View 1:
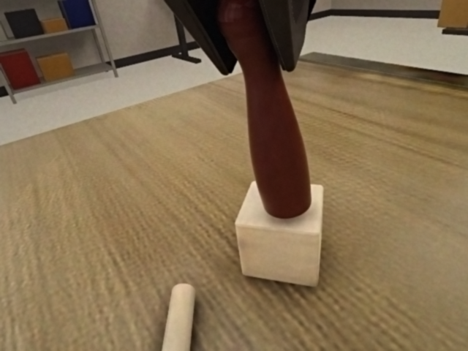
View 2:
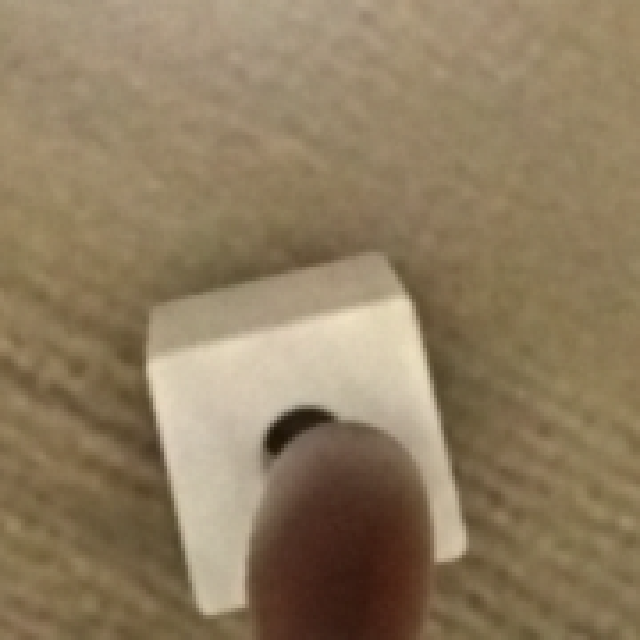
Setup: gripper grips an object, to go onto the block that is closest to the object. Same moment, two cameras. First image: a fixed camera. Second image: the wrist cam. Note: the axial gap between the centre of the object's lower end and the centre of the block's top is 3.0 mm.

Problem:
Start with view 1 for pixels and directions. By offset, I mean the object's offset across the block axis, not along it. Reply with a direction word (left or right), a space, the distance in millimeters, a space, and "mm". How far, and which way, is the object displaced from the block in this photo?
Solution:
right 2 mm
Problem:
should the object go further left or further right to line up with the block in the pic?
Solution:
further left
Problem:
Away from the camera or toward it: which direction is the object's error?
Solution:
Toward the camera.
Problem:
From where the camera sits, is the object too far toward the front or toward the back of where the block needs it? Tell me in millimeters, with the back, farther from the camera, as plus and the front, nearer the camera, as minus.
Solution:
-5 mm
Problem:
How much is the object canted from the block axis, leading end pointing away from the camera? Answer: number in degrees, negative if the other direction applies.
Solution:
+1
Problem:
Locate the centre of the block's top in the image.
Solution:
(281, 202)
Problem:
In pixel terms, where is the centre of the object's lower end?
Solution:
(287, 203)
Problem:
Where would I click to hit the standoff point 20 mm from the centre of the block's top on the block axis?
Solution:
(279, 157)
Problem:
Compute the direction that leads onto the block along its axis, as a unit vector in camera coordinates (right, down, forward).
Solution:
[0.11, 0.84, 0.53]
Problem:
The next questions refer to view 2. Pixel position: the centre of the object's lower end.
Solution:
(345, 499)
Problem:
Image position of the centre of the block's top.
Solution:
(307, 458)
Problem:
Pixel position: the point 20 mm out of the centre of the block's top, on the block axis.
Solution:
(321, 516)
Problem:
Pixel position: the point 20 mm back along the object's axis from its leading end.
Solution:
(345, 574)
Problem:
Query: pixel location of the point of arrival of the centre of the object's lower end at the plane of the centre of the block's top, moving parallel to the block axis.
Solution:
(342, 490)
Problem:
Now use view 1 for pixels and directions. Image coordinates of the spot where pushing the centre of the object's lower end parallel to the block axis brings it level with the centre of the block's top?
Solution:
(287, 210)
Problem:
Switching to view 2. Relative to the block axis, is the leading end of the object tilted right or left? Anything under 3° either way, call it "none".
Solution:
Right
